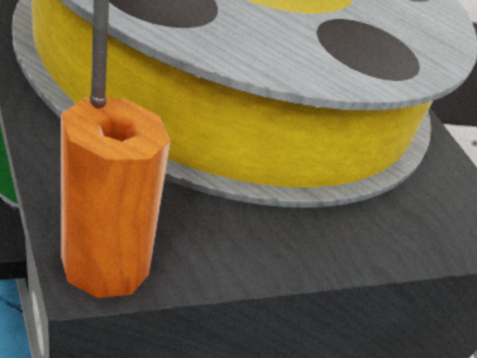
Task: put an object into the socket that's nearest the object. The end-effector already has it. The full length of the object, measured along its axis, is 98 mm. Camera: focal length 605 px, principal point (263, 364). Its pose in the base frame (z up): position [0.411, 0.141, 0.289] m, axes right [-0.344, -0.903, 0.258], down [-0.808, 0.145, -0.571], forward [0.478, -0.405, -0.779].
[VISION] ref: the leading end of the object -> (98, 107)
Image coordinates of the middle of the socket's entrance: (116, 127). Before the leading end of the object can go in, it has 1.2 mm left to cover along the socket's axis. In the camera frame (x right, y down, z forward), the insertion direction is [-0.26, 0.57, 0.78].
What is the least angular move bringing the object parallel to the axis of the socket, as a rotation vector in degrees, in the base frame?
[-1, -8, 0]
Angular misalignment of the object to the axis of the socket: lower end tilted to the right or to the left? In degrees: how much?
Right, 1°
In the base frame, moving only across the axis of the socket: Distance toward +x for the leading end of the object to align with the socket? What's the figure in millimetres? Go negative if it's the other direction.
-5.0
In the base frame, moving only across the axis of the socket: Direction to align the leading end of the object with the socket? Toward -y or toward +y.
-y
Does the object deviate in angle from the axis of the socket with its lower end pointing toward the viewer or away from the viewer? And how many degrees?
Toward, 8°
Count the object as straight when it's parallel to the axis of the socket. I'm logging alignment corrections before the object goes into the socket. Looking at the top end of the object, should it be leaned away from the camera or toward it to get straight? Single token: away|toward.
toward
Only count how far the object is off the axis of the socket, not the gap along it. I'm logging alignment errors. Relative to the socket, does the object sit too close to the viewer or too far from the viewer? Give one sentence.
It sits too far from the viewer.
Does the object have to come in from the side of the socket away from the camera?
Yes
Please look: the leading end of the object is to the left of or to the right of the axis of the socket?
Left
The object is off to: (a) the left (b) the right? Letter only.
a
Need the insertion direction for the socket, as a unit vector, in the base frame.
[0.00, 0.00, -1.00]
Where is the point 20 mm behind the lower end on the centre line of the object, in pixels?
(101, 8)
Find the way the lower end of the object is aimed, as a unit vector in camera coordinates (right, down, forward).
[-0.22, 0.68, 0.70]
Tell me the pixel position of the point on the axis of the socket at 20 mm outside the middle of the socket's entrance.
(123, 36)
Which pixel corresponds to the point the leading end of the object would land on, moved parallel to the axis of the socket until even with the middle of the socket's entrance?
(97, 112)
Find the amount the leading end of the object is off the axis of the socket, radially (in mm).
5.9 mm
